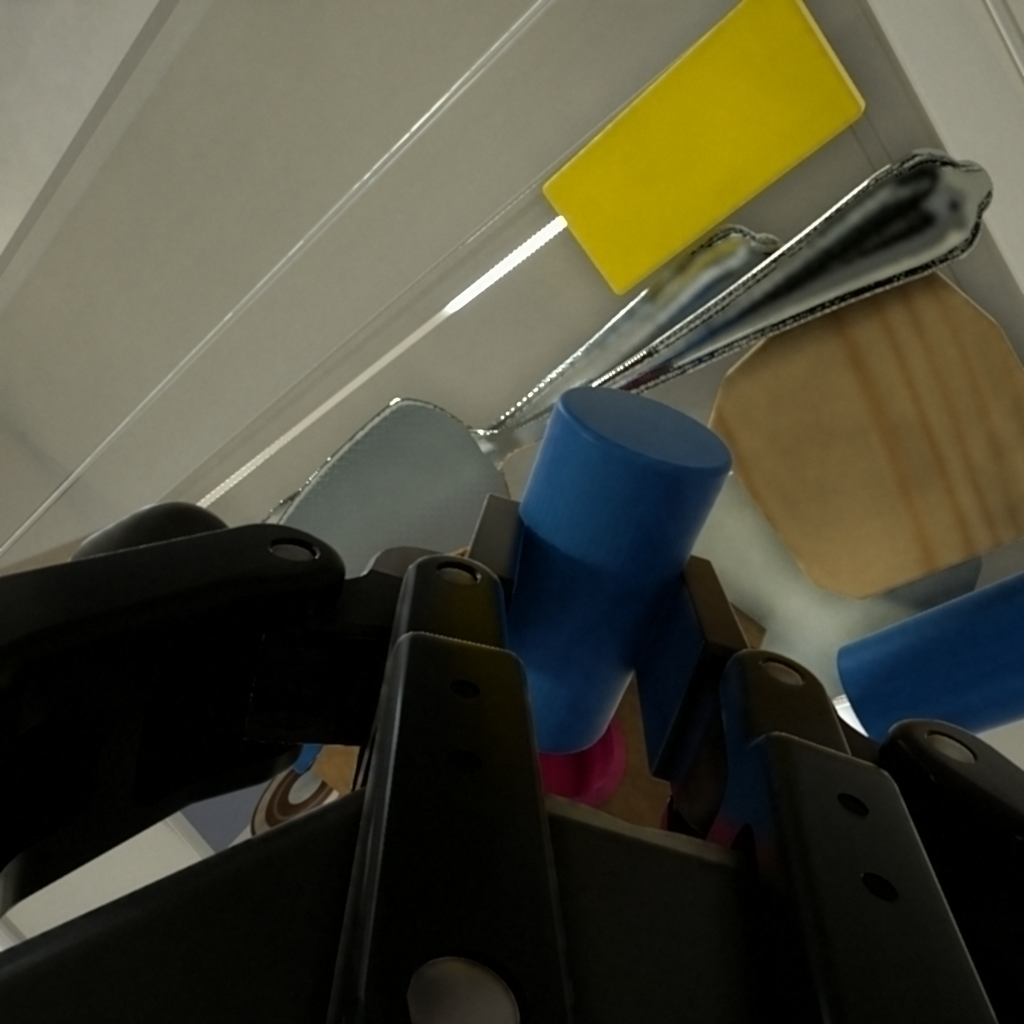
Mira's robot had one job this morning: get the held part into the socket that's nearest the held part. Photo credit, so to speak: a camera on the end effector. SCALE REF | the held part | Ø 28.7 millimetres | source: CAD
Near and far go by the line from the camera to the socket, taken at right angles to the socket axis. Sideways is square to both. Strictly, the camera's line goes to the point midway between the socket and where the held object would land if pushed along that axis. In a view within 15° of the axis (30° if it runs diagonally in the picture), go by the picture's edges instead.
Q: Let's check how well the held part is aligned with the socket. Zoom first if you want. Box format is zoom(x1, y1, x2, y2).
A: zoom(340, 250, 860, 770)
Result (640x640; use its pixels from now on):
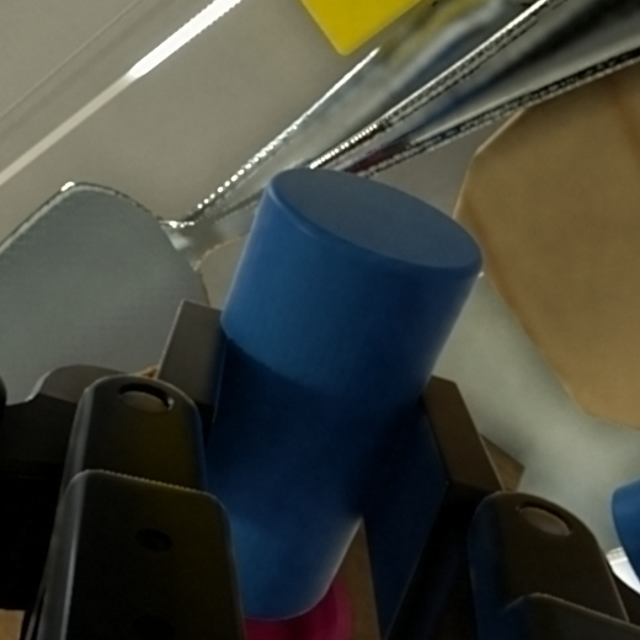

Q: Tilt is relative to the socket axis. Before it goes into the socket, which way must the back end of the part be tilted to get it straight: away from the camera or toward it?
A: The back end must be tilted 5° toward the camera.

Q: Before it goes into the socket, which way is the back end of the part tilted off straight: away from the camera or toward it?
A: The back end is tilted 5° away from the camera.

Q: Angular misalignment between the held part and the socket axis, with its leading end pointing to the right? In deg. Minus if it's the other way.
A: 13

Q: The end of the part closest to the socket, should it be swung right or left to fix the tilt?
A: It should be swung left.

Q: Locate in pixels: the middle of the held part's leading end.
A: [239, 550]

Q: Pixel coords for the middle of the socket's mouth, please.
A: [254, 582]

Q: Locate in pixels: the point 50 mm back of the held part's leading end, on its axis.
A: [356, 266]

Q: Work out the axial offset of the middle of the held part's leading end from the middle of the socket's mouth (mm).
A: 6 mm

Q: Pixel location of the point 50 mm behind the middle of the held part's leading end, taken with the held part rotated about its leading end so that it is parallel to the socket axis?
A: [423, 325]

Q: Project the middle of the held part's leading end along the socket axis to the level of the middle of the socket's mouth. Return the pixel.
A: [222, 571]
